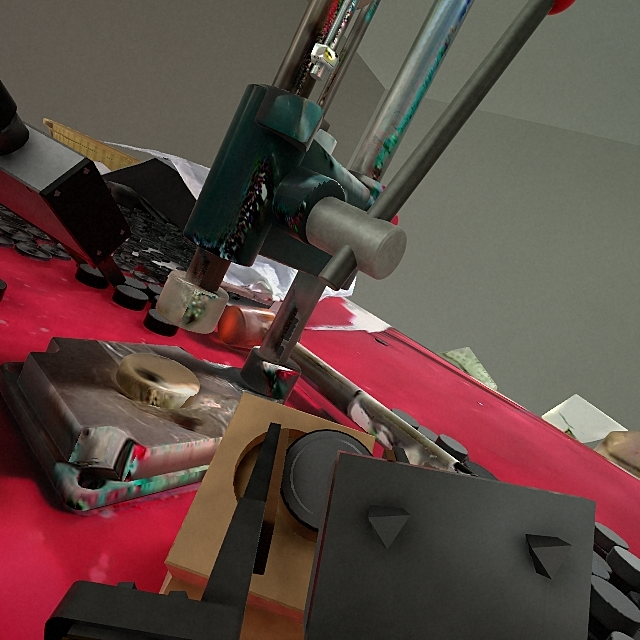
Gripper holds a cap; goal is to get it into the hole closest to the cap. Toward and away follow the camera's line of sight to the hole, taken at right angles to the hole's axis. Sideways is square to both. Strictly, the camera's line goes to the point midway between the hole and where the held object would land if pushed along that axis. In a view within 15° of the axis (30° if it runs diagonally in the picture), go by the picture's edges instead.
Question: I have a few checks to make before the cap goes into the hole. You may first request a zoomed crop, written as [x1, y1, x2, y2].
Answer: [160, 290, 490, 620]
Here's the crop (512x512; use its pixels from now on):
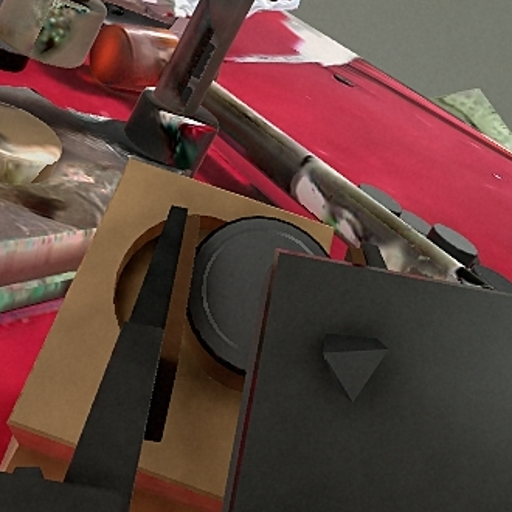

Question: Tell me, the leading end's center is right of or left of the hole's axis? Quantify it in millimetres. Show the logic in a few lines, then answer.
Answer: Leading end at [254, 312], hole at [196, 290]
Gap along the axis ≈ 5.5 mm
Pushed straight in, it lands at [250, 320]
Its miss has a component of 61.0 px right
Scale that way ≈ 4.28 px/mm
Offset = 61.0 / 4.28 = 14.3 mm
So: right, 14.3 mm

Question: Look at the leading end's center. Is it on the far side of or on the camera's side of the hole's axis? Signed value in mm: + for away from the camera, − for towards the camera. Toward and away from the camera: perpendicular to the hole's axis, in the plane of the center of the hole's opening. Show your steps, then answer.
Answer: Leading end at [254, 312], hole at [196, 290]
Gap along the axis ≈ 5.5 mm
Pushed straight in, it lands at [250, 320]
Its miss has a component of 2.8 px towards the camera
Scale that way ≈ 4.27 px/mm
Offset = 2.8 / 4.27 = 0.7 mm
So: -0.7

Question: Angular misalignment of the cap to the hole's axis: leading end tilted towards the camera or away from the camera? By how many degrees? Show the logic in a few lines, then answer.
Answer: If it were straight, the cap would be seen about 20° from end-on
It's seen about 21° from end-on
Its rear end leans 21 - 20 = 1° away from the camera, so its leading end points towards the camera
So: towards, 1 deg
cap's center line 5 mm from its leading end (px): [258, 305]
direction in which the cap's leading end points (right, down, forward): [-0.16, 0.64, 0.75]
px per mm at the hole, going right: 4.2
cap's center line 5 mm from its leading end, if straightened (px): [258, 305]
